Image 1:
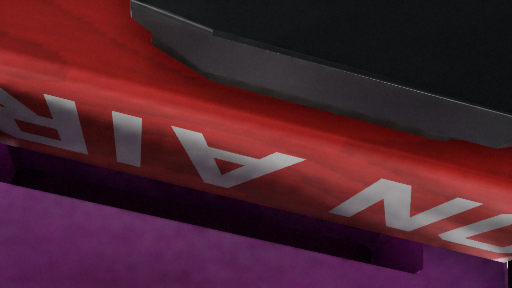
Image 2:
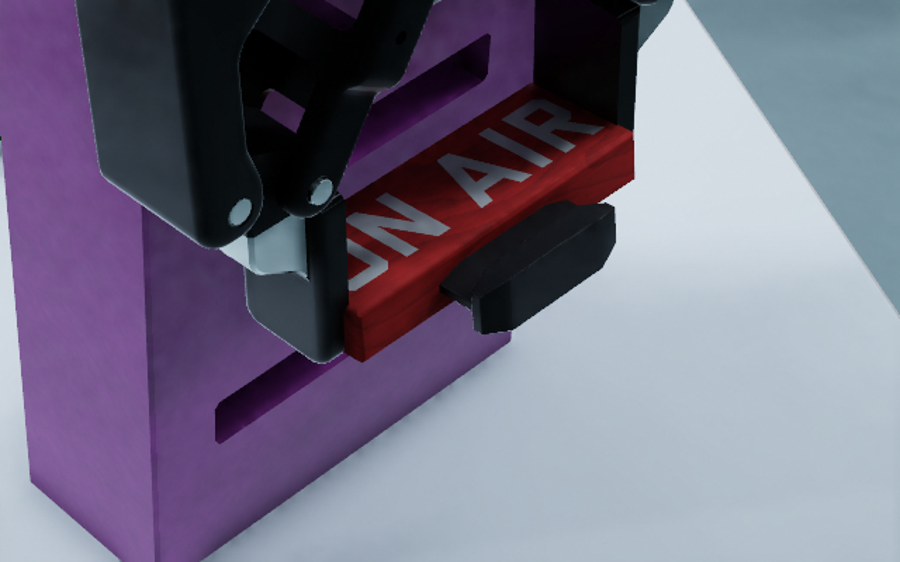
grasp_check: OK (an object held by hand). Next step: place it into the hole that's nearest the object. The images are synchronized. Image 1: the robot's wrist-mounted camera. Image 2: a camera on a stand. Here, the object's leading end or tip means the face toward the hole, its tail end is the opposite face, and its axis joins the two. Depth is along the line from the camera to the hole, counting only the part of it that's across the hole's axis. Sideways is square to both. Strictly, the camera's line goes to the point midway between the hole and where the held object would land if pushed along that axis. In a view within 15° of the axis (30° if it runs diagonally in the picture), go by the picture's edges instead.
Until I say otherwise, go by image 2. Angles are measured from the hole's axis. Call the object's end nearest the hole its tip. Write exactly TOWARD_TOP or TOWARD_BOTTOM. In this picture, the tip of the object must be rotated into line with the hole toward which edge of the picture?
TOWARD_TOP

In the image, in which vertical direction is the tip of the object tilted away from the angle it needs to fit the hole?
Down

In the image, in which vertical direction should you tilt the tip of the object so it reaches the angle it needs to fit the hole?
Up

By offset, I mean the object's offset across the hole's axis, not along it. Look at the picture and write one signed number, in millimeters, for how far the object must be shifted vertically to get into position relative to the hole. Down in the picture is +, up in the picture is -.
-2.9 mm

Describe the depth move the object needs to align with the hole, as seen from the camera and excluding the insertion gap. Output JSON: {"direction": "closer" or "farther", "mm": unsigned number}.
{"direction": "farther", "mm": 4.6}

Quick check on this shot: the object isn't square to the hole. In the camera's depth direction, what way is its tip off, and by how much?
Away from the camera, 8°
